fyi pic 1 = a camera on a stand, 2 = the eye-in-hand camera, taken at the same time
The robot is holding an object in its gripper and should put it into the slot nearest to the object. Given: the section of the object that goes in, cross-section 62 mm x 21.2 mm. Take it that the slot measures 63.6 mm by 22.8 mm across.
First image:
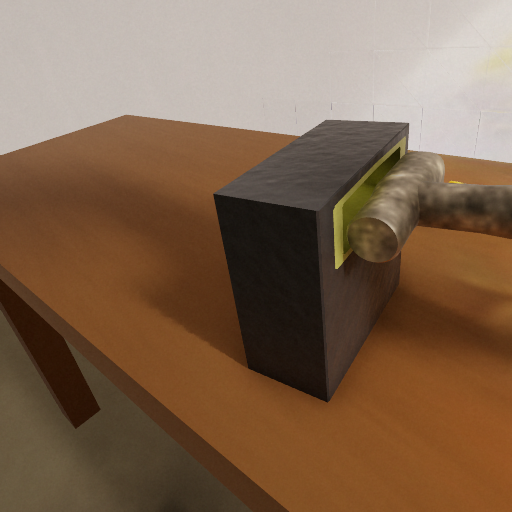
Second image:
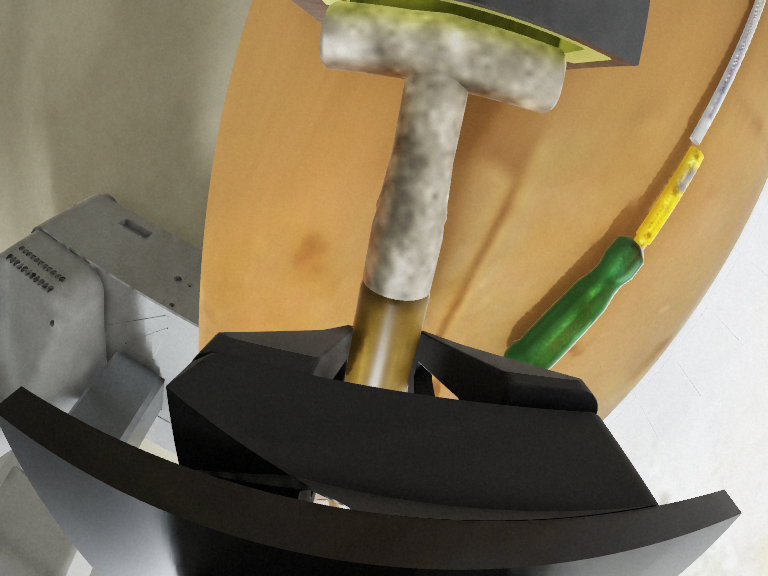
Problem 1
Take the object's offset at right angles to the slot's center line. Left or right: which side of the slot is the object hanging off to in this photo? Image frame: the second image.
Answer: left

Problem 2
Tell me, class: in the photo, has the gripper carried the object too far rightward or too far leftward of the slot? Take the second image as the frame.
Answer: It has carried it too far leftward.

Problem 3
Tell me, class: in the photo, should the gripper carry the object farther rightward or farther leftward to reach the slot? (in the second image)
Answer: It should carry it farther rightward.

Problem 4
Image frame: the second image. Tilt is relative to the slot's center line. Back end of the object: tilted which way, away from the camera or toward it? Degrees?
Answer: Toward the camera, 2.7°

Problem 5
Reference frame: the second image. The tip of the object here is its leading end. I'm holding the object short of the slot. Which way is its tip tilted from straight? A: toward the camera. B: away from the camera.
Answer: B

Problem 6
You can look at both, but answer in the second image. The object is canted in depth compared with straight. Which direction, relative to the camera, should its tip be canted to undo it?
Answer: Toward the camera
